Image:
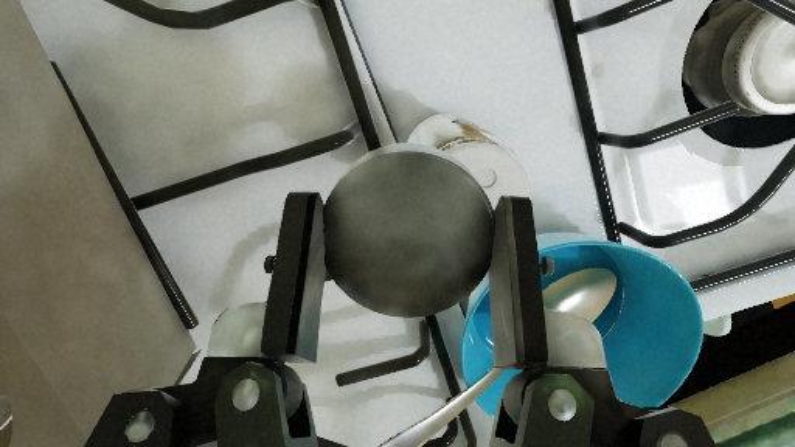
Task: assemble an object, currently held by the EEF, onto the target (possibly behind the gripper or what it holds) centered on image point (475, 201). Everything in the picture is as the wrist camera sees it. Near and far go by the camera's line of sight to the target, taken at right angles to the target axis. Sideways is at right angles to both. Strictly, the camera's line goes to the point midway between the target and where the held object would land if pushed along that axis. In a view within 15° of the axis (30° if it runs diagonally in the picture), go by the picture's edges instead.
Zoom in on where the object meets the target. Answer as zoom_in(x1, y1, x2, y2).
zoom_in(200, 0, 610, 410)
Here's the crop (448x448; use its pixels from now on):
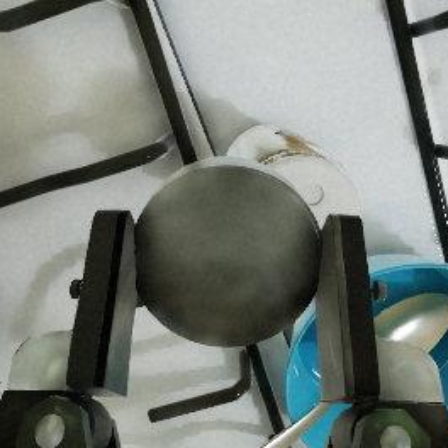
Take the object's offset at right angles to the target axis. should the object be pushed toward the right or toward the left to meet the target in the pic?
toward the right
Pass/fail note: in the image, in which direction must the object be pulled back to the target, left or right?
Right
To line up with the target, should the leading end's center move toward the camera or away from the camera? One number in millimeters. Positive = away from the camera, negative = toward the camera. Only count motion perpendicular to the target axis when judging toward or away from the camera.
9.7
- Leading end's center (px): (226, 243)
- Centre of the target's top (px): (300, 220)
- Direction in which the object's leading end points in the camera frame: [0.01, -0.33, 0.94]
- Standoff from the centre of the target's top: 25.4 mm
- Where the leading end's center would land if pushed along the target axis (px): (223, 216)
